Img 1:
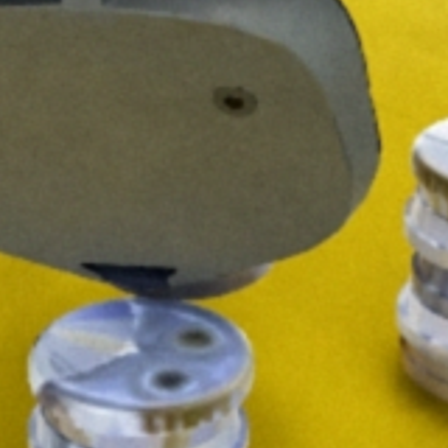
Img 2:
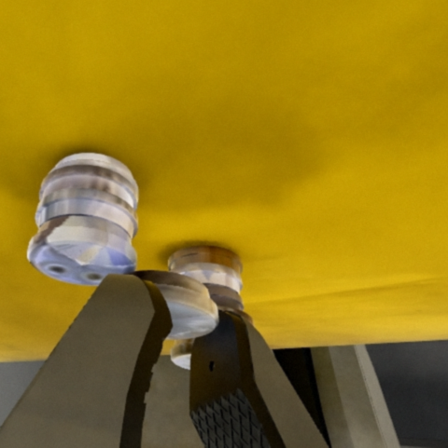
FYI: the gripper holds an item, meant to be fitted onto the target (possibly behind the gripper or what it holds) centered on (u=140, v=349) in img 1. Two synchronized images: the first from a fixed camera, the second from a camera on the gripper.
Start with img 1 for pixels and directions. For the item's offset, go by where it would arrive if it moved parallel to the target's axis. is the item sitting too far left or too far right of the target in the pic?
too far right
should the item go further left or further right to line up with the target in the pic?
further left
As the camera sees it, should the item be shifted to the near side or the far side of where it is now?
the near side
